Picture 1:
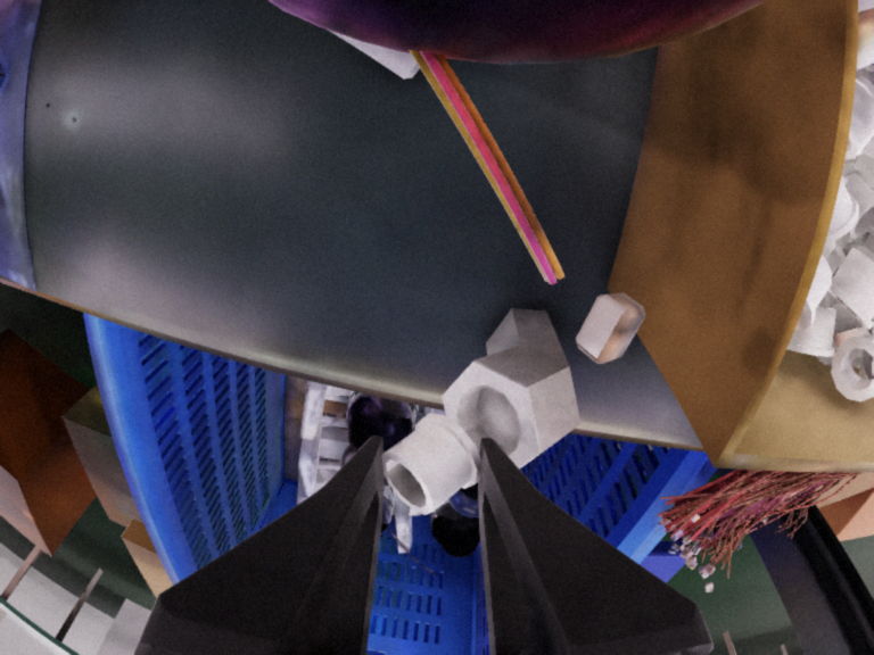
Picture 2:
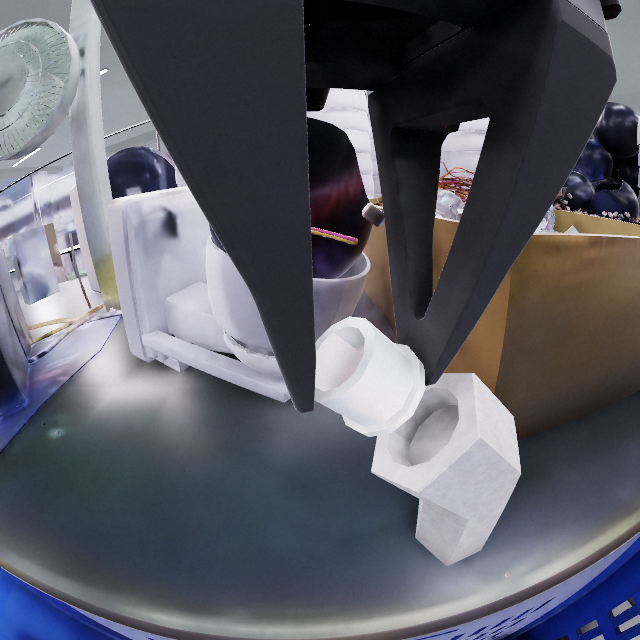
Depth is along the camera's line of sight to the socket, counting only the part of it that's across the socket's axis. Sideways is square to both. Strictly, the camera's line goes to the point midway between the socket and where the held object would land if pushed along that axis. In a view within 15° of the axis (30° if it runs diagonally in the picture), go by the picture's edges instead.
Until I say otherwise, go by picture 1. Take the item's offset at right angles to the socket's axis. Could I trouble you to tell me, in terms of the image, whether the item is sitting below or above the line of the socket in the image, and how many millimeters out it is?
Below, 2.0 mm
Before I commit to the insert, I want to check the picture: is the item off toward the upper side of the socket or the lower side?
It's off toward the lower side in the picture.
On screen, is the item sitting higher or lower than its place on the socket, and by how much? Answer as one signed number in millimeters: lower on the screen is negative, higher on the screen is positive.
-2.0 mm
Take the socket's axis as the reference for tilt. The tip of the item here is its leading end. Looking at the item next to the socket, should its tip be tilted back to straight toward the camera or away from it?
Its tip should be tilted back away from the camera.
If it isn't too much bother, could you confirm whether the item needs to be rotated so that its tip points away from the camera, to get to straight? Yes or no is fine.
Yes
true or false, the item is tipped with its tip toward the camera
true
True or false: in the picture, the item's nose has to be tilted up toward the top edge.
False
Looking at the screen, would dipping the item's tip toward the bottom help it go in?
Yes
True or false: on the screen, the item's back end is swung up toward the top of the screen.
False
